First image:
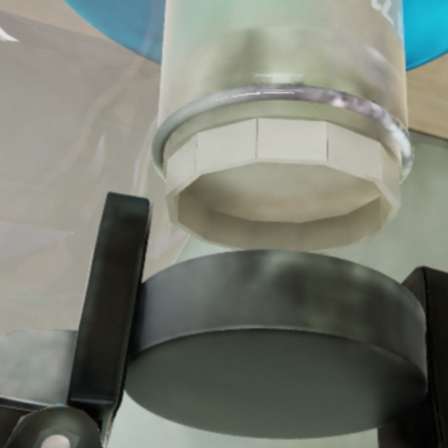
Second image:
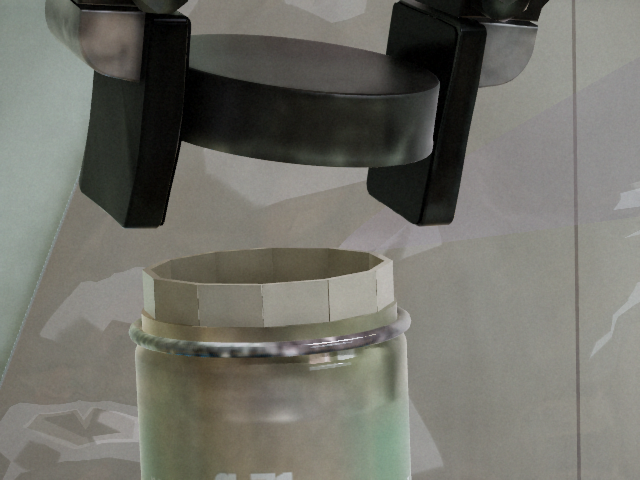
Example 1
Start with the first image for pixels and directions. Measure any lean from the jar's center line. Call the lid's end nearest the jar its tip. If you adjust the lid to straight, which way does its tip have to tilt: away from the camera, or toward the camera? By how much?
Toward the camera, 10.9 degrees
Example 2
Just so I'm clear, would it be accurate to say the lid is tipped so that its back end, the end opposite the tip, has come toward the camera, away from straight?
Yes
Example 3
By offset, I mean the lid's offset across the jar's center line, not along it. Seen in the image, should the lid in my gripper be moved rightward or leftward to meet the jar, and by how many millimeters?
Rightward, 1 mm
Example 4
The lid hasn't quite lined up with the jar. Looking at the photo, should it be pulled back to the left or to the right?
It should be pulled back to the right.
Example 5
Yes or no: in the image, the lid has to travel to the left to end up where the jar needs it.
No
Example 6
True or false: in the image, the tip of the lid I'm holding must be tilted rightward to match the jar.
False
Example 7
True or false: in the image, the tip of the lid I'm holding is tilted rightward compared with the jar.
True
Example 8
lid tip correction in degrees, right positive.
-1.6
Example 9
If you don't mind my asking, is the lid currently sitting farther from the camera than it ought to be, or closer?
closer
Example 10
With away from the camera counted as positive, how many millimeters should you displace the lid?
6 mm
